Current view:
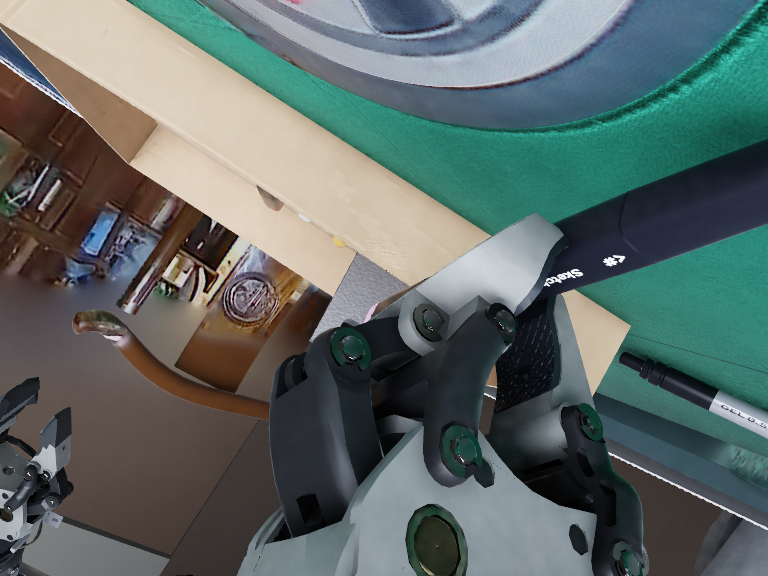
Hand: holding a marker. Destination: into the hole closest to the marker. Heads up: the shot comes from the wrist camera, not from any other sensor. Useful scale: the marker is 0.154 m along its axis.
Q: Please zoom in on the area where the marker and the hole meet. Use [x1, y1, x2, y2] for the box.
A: [310, 280, 410, 380]
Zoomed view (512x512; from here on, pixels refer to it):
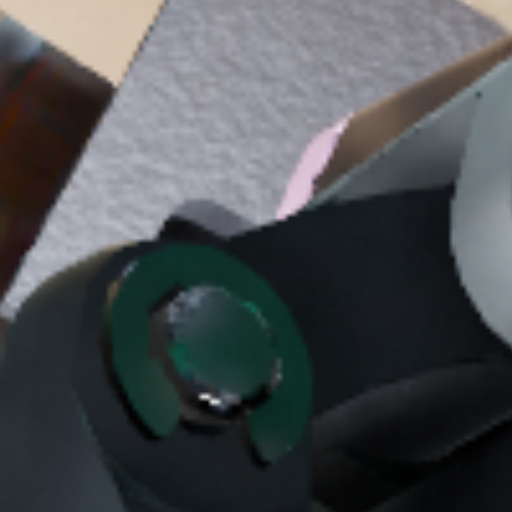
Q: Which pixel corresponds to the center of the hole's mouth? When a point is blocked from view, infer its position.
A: (211, 279)
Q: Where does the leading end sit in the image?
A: (351, 225)
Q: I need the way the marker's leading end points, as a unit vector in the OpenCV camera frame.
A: [-0.52, 0.24, 0.82]
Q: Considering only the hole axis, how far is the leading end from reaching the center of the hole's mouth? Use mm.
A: Unclear from nearly end-on: roughly 93 to 131 mm. A side view would help.
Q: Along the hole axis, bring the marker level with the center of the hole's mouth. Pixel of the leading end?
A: (219, 280)
